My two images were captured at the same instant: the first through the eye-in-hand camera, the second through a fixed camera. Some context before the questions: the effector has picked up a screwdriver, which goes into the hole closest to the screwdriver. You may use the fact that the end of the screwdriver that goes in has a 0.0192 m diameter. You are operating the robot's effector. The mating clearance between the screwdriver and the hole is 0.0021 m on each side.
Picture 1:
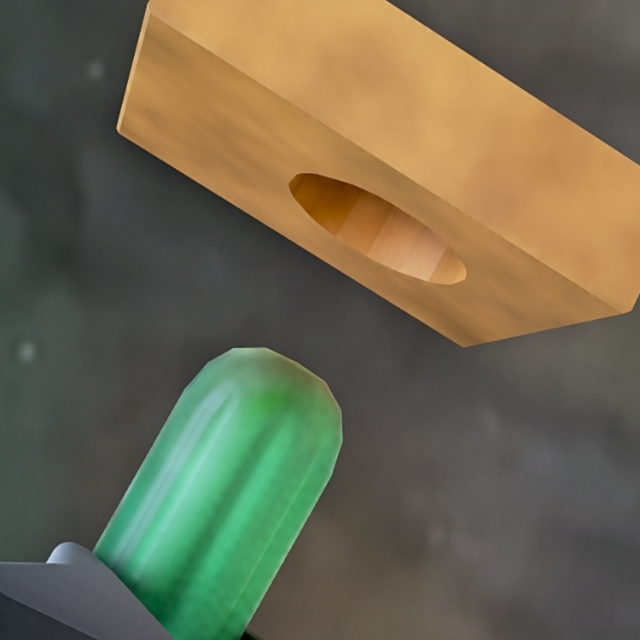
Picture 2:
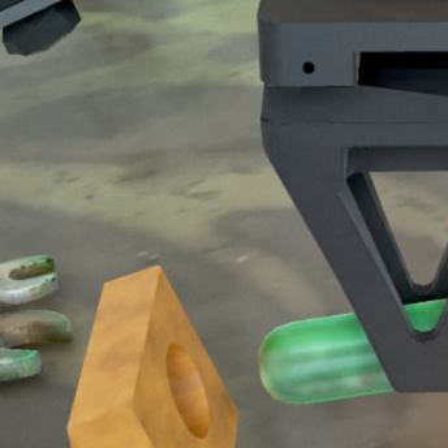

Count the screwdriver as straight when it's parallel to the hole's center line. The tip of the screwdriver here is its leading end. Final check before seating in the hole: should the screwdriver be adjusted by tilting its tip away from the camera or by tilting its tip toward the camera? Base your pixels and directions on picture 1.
It should be adjusted by tilting its tip 13° away from the camera.
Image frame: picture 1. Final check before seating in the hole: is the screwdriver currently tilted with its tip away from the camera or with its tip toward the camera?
It is tilted with its tip 13° toward the camera.
